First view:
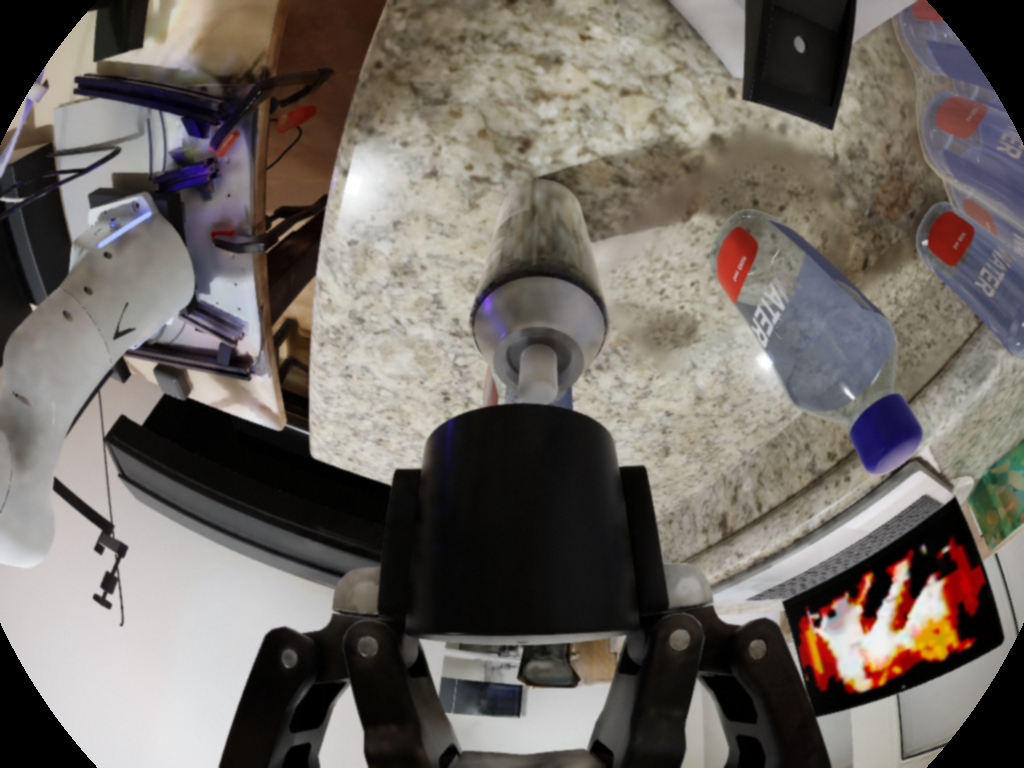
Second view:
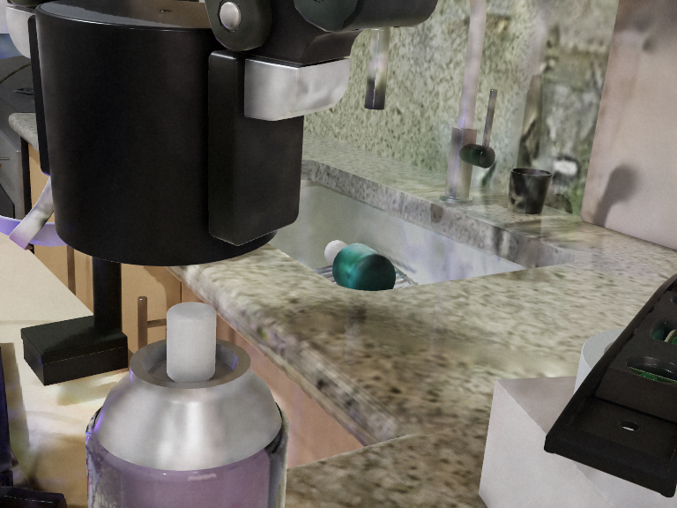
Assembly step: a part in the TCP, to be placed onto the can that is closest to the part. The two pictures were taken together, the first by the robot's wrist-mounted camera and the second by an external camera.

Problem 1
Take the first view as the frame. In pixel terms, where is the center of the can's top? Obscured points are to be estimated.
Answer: (537, 394)

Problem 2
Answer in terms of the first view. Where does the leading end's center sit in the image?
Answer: (519, 460)

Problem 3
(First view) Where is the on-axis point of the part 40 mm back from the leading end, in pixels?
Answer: (522, 610)

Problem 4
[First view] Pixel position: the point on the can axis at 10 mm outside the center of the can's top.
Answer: (537, 419)

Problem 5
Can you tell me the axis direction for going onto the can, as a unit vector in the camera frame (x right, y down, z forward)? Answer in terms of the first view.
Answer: [0.07, -0.69, 0.72]

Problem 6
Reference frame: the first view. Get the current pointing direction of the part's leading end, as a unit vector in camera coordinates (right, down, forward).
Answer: [-0.01, -0.76, 0.65]

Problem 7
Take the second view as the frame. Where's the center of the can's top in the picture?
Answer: (191, 309)

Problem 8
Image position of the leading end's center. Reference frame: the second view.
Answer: (171, 220)

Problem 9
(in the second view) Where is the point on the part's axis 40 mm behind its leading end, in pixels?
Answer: (167, 47)

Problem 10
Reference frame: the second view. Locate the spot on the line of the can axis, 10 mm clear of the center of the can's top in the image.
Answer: (192, 270)

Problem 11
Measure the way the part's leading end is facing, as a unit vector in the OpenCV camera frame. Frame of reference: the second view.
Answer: [-0.08, 0.91, 0.41]

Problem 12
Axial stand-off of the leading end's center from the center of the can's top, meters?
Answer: 0.0222 m

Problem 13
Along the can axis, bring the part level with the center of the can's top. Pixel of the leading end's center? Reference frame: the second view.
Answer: (170, 307)

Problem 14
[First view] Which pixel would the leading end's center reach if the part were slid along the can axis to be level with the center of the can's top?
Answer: (523, 400)

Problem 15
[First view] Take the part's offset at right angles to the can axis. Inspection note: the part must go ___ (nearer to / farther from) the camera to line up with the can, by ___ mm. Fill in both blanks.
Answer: Nearer to, 3.0 mm

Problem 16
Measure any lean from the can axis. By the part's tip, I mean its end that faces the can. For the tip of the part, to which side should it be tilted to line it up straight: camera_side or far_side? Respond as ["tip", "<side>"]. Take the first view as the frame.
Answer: ["tip", "far_side"]

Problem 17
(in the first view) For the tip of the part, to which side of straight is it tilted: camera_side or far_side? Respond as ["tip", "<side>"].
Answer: ["tip", "camera_side"]

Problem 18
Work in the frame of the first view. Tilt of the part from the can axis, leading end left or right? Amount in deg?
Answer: left, 4°
